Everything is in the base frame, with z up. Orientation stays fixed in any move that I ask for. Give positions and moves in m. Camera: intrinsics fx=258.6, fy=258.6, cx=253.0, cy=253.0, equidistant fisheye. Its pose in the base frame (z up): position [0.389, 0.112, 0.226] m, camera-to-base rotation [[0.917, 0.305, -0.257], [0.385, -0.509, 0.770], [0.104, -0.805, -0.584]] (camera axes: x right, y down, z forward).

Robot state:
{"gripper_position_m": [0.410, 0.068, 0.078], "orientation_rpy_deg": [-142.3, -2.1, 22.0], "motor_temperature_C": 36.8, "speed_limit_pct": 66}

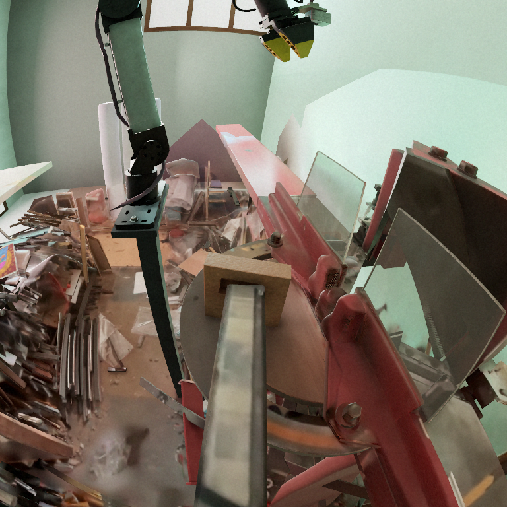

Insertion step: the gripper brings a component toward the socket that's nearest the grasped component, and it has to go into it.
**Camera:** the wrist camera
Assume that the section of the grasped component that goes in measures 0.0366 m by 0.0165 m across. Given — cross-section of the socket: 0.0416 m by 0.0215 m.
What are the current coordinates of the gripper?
[0.410, 0.068, 0.078]
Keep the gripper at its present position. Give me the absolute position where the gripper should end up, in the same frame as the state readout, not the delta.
[0.410, 0.068, 0.078]
